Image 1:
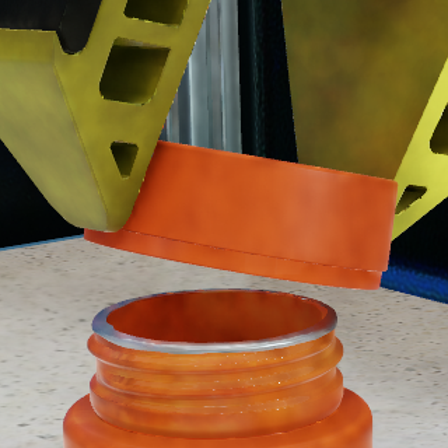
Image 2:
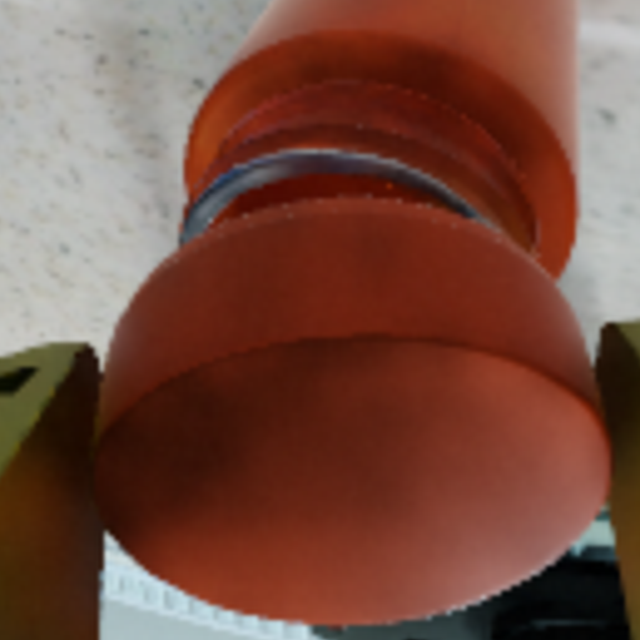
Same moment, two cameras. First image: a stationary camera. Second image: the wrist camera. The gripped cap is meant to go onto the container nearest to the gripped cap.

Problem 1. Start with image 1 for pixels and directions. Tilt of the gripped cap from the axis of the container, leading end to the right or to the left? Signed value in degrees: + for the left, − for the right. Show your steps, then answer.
Leading end at (230, 263)
10 mm back along its center line: (240, 204)
If it were straight, that would be at (228, 204)
The difference has a component of 11.8 px to the right
At about 6.03 px/mm, that's 11.8 / 6.03 = 2.0 mm
Its rear end leans asin(2.0 / 10) = 12° that way, so its leading end points to the left
So: +12
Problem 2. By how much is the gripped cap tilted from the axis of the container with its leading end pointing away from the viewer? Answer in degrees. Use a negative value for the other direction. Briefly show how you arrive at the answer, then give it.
If it were straight, the gripped cap would be seen about 78° from end-on
It's seen about 87° from end-on
Its rear end leans 87 - 78 = 9° away from the viewer, so its leading end points toward the viewer
So: -9
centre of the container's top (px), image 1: (214, 315)
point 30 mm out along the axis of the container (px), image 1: (209, 138)
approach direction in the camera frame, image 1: [0.03, 0.99, 0.16]
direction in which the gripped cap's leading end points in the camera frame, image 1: [-0.17, 0.99, 0.00]
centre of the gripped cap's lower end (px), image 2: (346, 376)
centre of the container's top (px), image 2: (345, 304)
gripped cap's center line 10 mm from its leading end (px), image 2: (350, 448)
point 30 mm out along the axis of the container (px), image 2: (277, 519)
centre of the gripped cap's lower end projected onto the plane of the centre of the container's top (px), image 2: (362, 320)
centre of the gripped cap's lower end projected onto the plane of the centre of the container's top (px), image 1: (231, 315)
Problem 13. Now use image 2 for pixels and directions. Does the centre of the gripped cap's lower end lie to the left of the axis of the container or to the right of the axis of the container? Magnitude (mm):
2.4 mm right
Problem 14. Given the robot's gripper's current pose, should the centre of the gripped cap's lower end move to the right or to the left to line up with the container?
left
